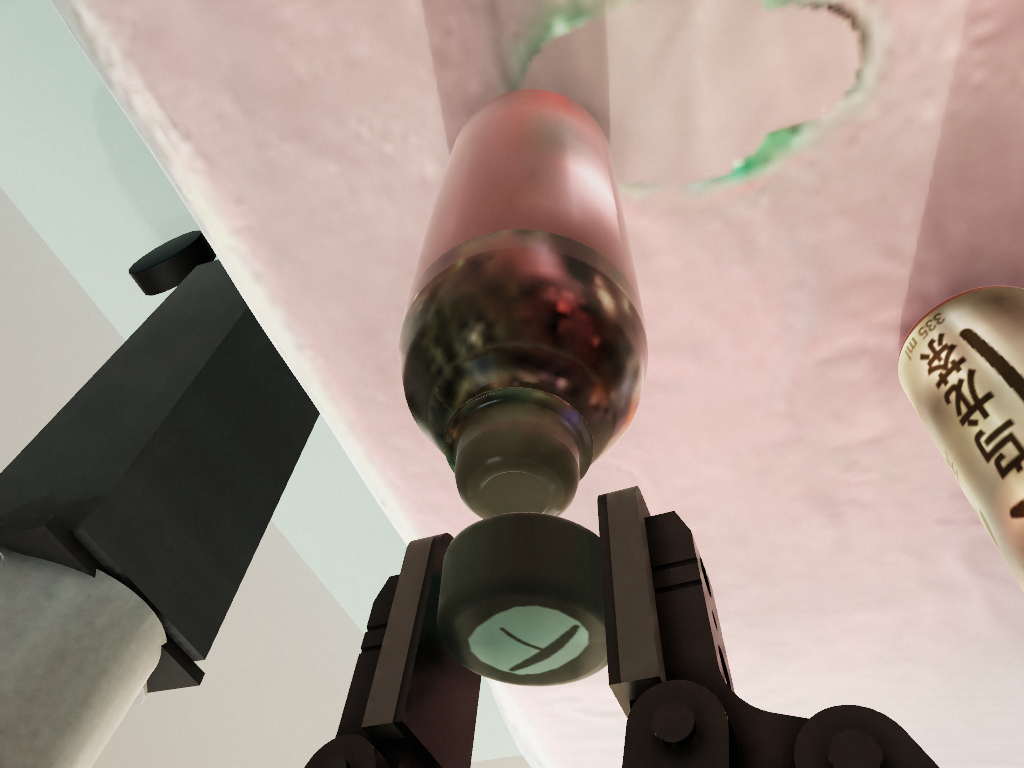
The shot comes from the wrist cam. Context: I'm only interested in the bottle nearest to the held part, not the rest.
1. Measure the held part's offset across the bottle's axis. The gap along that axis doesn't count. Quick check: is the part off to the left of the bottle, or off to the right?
It's off to the right.
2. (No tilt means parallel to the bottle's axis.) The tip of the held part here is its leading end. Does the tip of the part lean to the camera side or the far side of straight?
It leans to the camera side, by 2°.
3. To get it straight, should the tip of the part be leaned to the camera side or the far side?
Lean it 2° to the far side.
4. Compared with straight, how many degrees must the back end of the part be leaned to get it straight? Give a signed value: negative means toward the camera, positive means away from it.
-2°
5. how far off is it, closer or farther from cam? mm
closer, 6.3 mm
